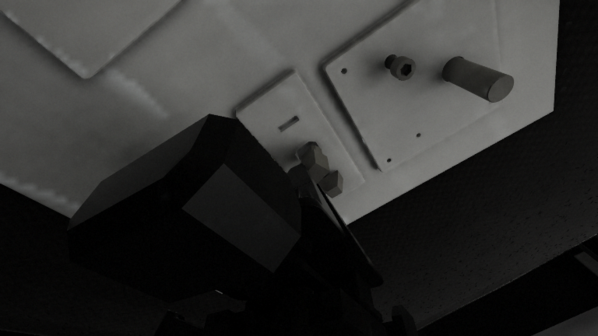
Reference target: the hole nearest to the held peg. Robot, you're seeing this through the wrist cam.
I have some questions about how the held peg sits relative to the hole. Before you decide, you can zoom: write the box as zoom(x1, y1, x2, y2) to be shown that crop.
zoom(270, 110, 370, 210)
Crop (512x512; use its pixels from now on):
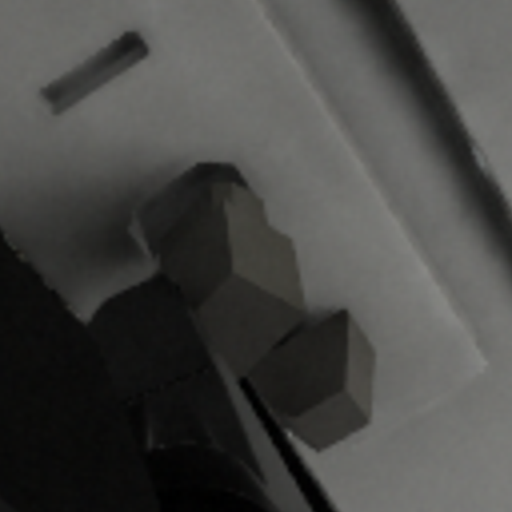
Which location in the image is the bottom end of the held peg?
(206, 225)
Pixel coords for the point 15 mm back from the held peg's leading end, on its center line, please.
(214, 290)
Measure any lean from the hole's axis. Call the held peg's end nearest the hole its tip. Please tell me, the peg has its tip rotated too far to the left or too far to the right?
Too far to the right.
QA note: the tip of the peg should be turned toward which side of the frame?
Left
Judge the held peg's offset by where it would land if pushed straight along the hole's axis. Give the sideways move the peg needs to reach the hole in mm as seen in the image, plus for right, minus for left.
-1.8 mm
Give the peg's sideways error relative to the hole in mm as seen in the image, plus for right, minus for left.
+1.8 mm
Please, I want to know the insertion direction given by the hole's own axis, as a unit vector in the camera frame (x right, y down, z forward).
[-0.18, -0.58, 0.79]
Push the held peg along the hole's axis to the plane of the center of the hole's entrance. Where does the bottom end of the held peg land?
(196, 201)
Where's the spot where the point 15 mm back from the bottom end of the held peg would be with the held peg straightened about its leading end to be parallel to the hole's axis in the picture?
(230, 283)
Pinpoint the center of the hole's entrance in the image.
(185, 205)
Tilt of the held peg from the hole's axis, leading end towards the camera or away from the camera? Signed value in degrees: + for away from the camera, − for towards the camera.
-1
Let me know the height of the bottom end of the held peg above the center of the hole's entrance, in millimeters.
6.8
